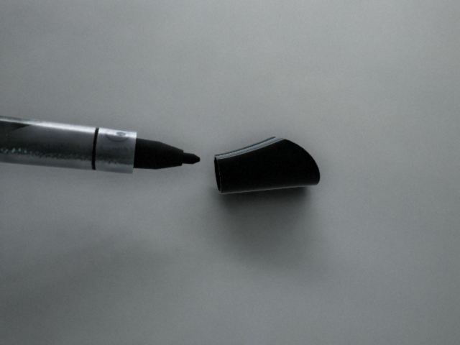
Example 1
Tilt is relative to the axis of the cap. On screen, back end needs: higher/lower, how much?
Lower, 13°

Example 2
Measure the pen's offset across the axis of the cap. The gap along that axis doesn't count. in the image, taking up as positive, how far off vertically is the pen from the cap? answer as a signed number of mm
+6.4 mm

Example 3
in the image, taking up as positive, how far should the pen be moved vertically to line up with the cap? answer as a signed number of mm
-6.4 mm

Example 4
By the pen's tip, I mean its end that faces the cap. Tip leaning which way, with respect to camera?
Away from the camera.

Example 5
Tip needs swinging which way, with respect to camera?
Toward the camera.

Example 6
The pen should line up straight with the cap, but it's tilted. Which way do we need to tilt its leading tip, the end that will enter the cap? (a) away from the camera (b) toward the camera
b
